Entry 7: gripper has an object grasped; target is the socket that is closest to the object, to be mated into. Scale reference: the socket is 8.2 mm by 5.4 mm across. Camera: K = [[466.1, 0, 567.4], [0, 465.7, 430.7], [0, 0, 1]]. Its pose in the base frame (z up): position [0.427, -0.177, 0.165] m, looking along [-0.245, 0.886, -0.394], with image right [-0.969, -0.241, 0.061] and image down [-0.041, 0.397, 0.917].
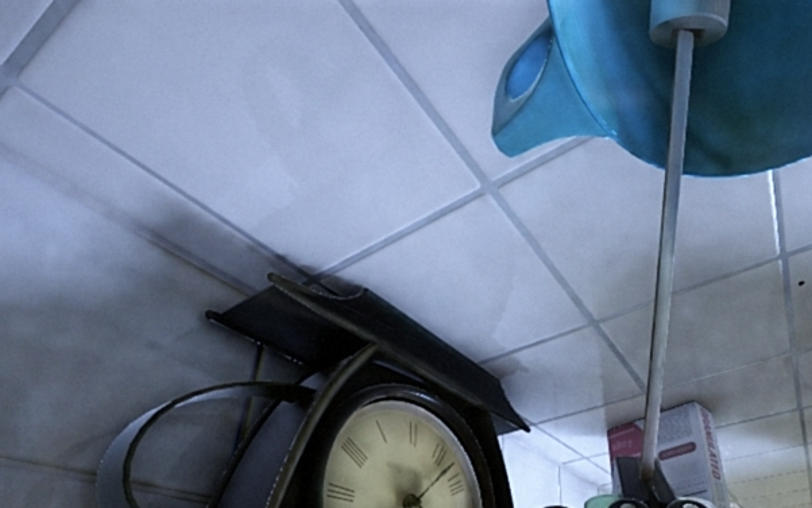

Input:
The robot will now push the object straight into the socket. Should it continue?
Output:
Not yet. Roll the object 21 deg counterclockwise, as seen from its back end. Move the object 4.1 mm to the far side. Then push it straight in.
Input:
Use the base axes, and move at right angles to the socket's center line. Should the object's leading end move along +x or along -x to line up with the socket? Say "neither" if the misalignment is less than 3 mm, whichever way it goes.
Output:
neither
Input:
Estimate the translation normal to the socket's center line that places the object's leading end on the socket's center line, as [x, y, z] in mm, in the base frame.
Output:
[-2.2, 2.3, -2.6]
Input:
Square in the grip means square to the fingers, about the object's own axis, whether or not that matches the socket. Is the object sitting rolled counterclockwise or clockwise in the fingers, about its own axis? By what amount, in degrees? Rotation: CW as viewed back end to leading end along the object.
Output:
Hard to tell from this view: probably between 34 deg clockwise and 2 deg clockwise. I'd look again from closer, or from another side.
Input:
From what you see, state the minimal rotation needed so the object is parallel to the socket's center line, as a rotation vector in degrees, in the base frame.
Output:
[-1, -1, 0]
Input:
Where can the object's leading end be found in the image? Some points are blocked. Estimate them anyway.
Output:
[684, 32]
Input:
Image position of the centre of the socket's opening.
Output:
[687, 33]
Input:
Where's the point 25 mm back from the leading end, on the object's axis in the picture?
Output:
[674, 149]
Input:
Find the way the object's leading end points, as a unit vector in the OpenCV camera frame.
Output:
[0.03, -0.94, -0.33]
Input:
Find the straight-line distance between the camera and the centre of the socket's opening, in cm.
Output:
15.6 cm
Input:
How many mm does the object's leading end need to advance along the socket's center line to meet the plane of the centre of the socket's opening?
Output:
1.2 mm
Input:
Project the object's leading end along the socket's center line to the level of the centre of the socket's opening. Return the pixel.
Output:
[685, 26]
